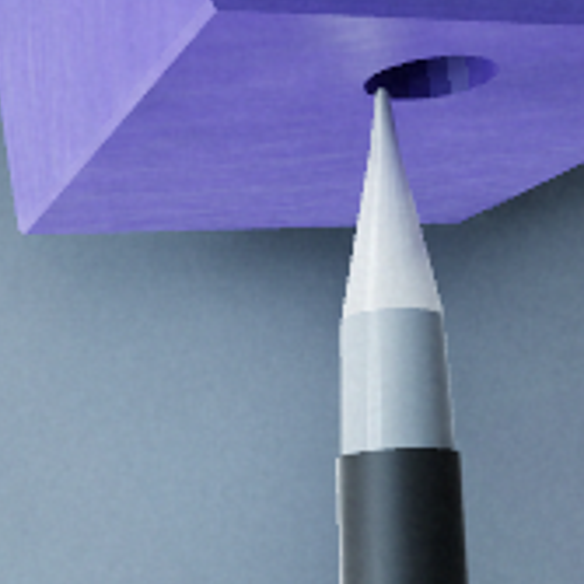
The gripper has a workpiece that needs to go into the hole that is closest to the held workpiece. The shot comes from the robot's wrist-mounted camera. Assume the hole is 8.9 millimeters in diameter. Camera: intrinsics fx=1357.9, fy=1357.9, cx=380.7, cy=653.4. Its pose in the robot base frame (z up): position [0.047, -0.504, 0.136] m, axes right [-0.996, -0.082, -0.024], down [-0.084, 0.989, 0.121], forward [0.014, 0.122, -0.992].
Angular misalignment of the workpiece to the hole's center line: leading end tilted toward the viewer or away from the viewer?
Away

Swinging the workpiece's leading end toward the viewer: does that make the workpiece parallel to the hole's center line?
Yes

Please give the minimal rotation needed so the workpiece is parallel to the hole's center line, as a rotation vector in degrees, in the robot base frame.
[-6, -1, 4]

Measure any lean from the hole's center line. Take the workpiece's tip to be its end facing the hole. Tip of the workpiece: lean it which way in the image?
Left

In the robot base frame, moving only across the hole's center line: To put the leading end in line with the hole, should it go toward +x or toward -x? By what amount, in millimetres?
-x, 3.2 mm

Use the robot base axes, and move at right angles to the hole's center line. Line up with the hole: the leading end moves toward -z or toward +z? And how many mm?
+z, 0.2 mm

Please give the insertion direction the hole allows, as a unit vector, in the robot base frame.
[0.20, -0.98, 0.00]

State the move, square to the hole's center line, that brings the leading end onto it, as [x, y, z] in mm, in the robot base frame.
[-3.2, -0.7, 0.2]

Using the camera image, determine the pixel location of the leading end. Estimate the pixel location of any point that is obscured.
[382, 91]

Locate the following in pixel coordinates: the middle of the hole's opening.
[431, 78]

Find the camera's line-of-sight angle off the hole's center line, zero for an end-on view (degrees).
74 degrees

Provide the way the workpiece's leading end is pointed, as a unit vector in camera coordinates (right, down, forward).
[-0.04, -1.00, -0.02]

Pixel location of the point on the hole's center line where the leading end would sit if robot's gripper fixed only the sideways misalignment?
[431, 83]

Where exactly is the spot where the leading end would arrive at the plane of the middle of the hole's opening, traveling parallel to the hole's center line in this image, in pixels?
[381, 86]
